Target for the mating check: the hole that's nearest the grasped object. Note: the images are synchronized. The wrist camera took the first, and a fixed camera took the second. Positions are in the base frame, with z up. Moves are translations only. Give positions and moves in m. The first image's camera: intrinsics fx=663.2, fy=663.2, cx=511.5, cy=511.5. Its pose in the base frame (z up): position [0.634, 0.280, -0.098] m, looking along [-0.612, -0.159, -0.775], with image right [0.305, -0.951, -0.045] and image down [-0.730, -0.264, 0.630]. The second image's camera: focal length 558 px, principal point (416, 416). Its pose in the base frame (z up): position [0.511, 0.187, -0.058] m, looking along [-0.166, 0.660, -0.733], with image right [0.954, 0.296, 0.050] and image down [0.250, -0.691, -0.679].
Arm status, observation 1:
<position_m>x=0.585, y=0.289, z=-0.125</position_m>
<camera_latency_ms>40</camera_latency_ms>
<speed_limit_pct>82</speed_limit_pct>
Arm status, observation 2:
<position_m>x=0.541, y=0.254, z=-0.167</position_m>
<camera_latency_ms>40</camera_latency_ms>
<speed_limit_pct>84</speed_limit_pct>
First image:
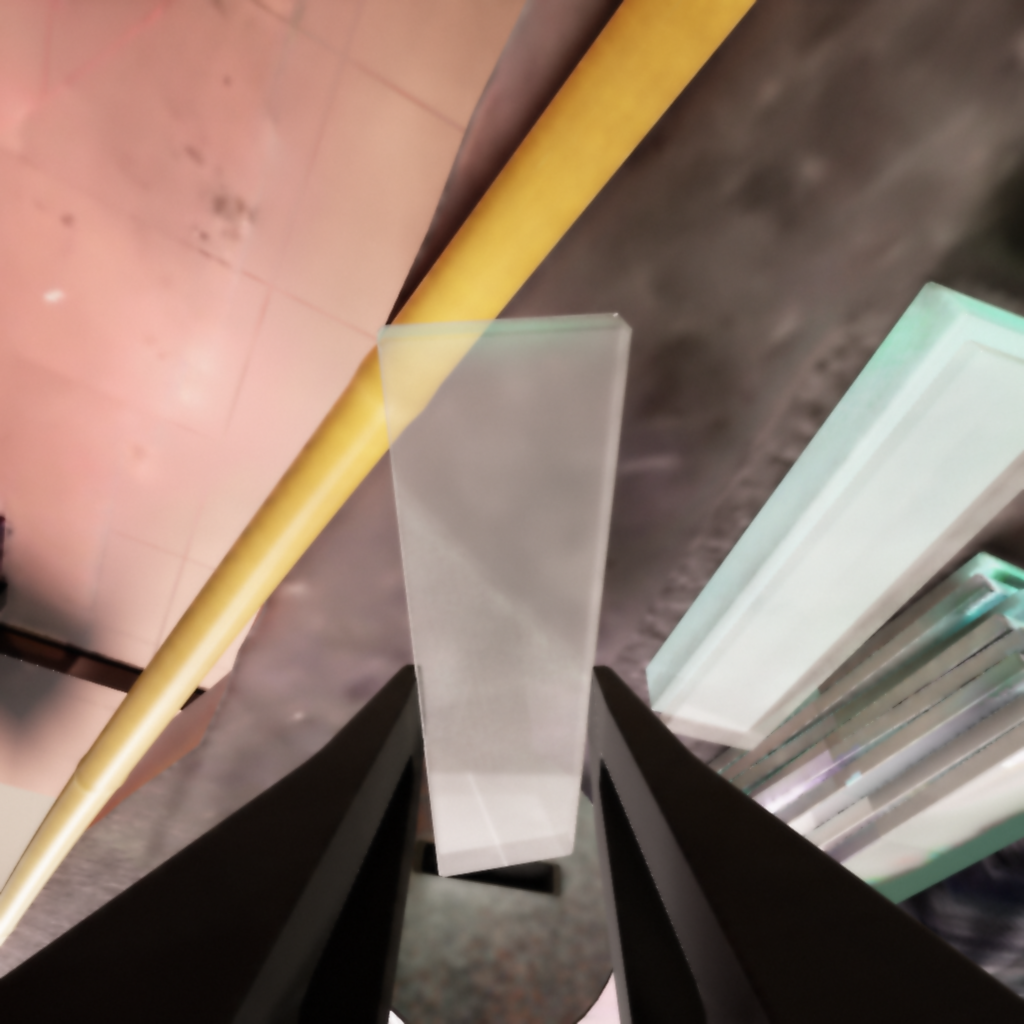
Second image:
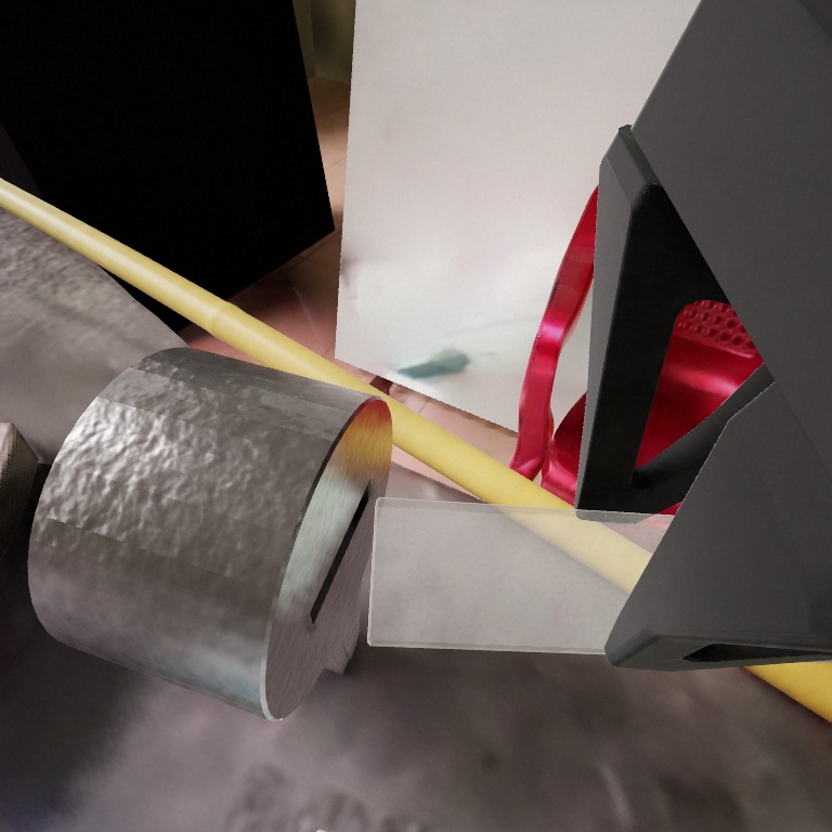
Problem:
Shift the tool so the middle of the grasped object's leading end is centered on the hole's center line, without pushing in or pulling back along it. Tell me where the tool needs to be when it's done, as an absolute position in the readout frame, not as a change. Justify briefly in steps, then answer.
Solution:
Now at x=0.541, y=0.254, z=-0.167
Move by x=0.000, y=0.002, z=0.000
x: 0.541 + 0.000 = 0.541
y: 0.254 + 0.002 = 0.256
z: -0.167 + 0.000 = -0.167
Answer: x=0.541, y=0.256, z=-0.167
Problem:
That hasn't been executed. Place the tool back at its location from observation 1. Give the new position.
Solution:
x=0.585, y=0.289, z=-0.125
